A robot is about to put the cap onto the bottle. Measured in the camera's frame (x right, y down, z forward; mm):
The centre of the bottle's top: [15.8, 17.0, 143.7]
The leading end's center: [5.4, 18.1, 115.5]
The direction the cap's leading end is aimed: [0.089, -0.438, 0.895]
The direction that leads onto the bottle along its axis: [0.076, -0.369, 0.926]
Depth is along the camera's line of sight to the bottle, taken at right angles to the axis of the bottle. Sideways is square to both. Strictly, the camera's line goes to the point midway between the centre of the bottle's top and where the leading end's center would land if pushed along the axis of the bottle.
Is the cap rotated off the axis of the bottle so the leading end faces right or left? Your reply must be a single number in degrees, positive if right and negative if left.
+0.9
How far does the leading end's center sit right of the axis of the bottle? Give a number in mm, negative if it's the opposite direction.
-8.1
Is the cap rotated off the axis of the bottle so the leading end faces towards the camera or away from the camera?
towards
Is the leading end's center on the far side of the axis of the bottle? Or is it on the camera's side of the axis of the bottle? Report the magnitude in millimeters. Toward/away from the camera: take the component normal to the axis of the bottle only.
camera's side, 9.7 mm
